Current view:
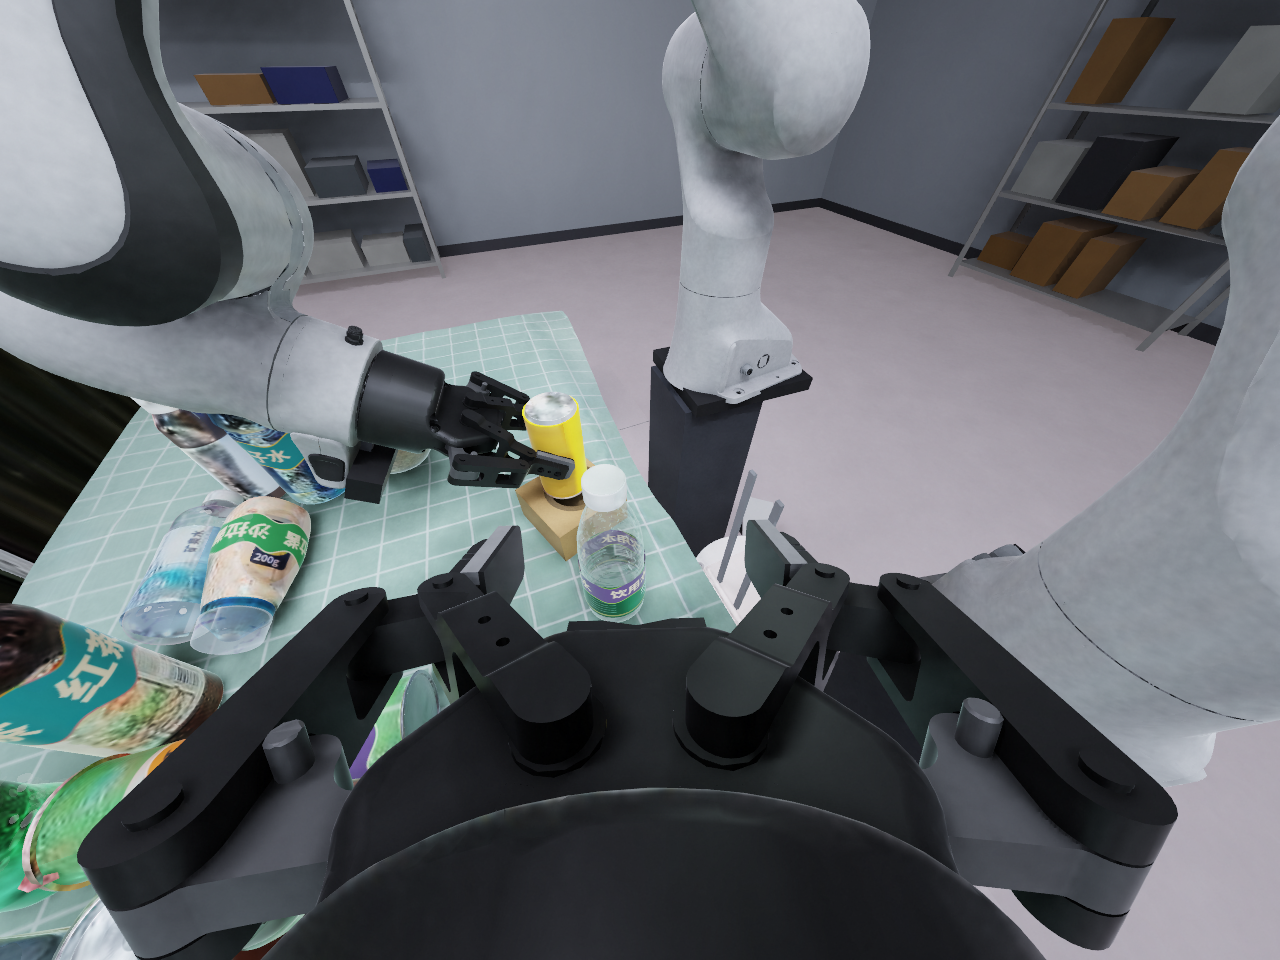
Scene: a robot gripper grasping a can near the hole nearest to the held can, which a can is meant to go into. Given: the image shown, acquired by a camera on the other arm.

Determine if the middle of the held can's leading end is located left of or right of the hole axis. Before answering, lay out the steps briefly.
Lower end at (565, 481), hole at (574, 487)
Gap along the axis ≈ 2.9 mm
Pushed straight in, it lands at (565, 483)
Its miss has a component of 8.0 px left
Scale that way ≈ 0.93 px/mm
Offset = 8.0 / 0.93 = 8.6 mm
Answer: left
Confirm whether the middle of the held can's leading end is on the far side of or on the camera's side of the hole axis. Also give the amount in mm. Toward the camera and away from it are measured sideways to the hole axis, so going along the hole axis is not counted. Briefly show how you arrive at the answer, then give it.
Lower end at (565, 481), hole at (574, 487)
Gap along the axis ≈ 2.9 mm
Pushed straight in, it lands at (565, 483)
Its miss has a component of 4.9 px away from the camera
Scale that way ≈ 0.67 px/mm
Offset = 4.9 / 0.67 = 7.3 mm
Answer: far side, 7.3 mm
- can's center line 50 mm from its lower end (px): (558, 447)
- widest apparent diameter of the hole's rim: 50 px
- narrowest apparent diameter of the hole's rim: 36 px
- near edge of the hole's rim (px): (578, 505)
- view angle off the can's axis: 44°
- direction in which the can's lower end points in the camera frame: [0.00, 0.68, 0.73]
